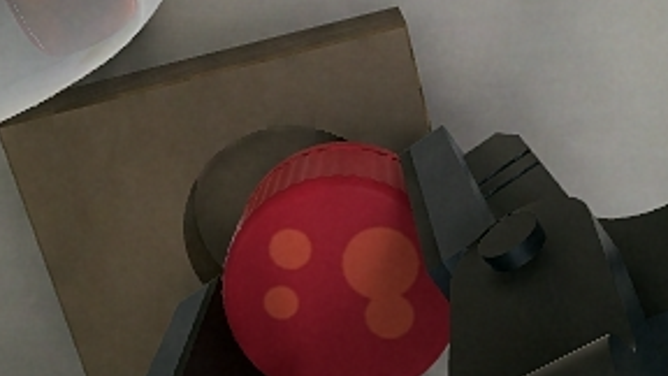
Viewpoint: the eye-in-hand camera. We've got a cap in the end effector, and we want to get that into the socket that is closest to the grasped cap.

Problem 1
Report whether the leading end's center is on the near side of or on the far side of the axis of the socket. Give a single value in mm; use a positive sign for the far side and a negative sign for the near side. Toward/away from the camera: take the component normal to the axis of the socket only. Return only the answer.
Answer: -3

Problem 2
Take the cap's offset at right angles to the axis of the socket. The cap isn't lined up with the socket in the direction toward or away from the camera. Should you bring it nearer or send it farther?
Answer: Farther

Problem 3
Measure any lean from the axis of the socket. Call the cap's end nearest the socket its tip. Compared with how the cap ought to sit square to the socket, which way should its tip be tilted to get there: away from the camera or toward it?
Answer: Toward it
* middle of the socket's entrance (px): (292, 230)
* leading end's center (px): (346, 245)
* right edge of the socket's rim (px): (400, 237)
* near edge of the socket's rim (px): (299, 126)
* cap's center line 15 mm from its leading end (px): (340, 294)
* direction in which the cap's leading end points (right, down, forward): [0.03, -0.16, 0.99]
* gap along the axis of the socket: 10 mm
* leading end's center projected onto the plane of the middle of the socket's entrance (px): (346, 217)
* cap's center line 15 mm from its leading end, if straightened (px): (347, 300)
